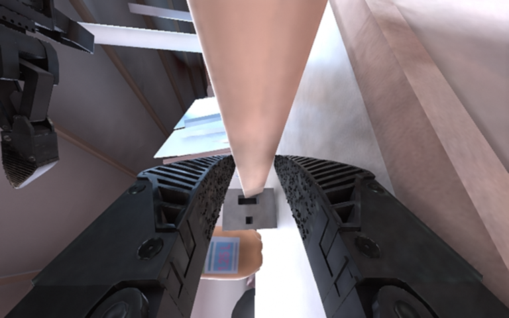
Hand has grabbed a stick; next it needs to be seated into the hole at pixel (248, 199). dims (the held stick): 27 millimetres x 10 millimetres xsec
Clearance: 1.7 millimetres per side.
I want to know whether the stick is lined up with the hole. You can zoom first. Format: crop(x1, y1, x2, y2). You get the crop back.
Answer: crop(210, 150, 310, 250)
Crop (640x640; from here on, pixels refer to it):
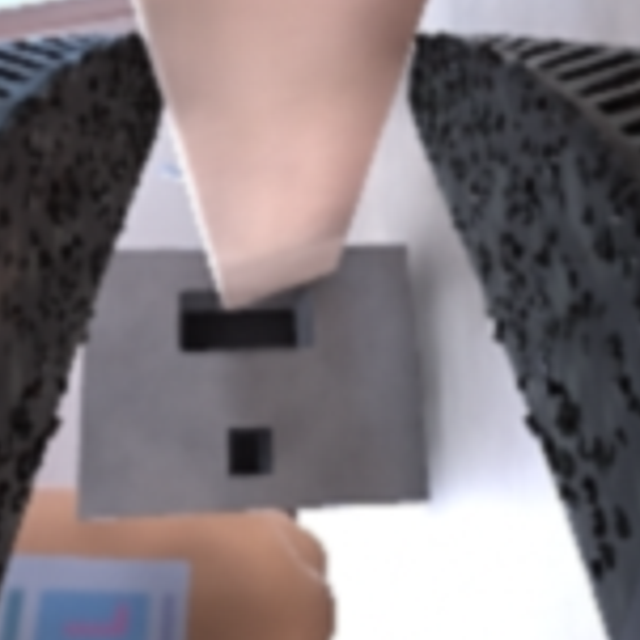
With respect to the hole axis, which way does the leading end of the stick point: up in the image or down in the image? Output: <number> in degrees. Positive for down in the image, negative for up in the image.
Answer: -1
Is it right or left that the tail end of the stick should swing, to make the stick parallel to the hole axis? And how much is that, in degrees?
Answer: right, 6°
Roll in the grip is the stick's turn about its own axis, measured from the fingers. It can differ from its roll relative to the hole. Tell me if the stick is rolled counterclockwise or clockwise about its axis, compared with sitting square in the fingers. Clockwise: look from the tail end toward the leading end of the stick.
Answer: counterclockwise
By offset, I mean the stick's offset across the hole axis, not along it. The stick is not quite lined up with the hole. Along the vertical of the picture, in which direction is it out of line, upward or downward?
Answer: Upward
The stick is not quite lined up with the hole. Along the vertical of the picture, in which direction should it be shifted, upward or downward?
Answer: Downward
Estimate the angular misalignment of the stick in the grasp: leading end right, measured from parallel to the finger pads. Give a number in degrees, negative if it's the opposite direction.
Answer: 0
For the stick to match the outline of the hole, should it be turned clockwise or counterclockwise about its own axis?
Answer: clockwise
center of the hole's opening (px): (246, 318)
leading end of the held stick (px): (274, 269)
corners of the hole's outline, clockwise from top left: (178, 290), (311, 287), (315, 347), (178, 352)
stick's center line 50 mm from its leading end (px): (275, 218)
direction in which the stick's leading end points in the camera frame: [-0.01, 0.38, 0.92]
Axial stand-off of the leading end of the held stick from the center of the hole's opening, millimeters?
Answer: Unclear when looking along the axis: probably 0 to 11 mm. A look from the side would help.
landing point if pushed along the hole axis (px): (273, 271)
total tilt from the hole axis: 6°
